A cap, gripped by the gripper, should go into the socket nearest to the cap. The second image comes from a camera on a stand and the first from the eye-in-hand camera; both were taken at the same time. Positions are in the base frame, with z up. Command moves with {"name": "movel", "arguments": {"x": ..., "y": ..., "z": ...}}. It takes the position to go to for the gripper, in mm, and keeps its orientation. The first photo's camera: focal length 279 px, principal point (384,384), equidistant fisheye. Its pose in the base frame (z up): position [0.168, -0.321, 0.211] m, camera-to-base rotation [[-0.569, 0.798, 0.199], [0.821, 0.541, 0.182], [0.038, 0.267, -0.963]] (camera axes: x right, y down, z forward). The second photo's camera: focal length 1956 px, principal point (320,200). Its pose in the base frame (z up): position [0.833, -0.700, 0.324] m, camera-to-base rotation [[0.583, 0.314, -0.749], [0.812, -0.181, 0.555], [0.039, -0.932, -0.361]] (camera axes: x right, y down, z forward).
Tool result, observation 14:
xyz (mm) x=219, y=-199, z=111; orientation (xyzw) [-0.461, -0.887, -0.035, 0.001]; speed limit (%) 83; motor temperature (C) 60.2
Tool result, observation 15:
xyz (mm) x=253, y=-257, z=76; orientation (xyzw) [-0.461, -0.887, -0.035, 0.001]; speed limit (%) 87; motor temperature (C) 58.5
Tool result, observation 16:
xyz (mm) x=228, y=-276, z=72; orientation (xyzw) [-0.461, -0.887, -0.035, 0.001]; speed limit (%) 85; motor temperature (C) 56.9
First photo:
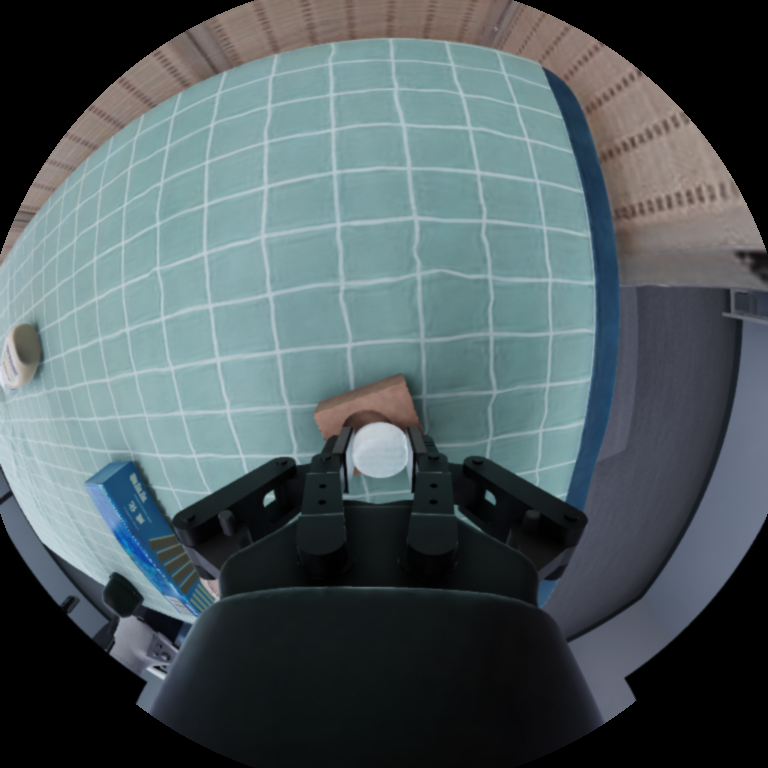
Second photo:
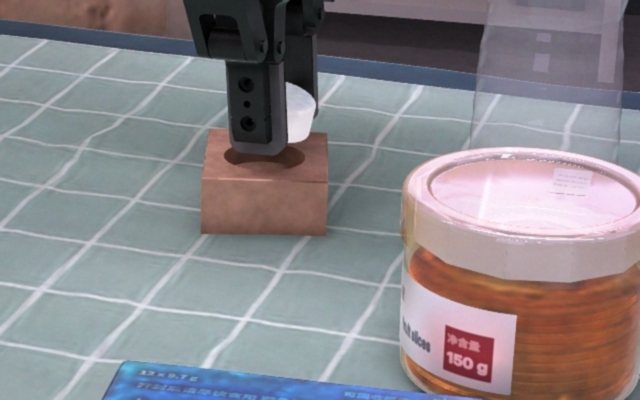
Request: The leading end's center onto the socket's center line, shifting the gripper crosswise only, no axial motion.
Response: {"name": "movel", "arguments": {"x": 232, "y": -282, "z": 72}}
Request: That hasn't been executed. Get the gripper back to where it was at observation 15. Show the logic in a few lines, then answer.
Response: Now at x=228, y=-276, z=72
Move by x=25, y=19, z=4
x: 228 + 25 = 253
y: -276 + 19 = -257
z: 72 + 4 = 76
=> {"name": "movel", "arguments": {"x": 253, "y": -257, "z": 76}}
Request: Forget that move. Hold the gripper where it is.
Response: {"name": "movel", "arguments": {"x": 228, "y": -276, "z": 72}}
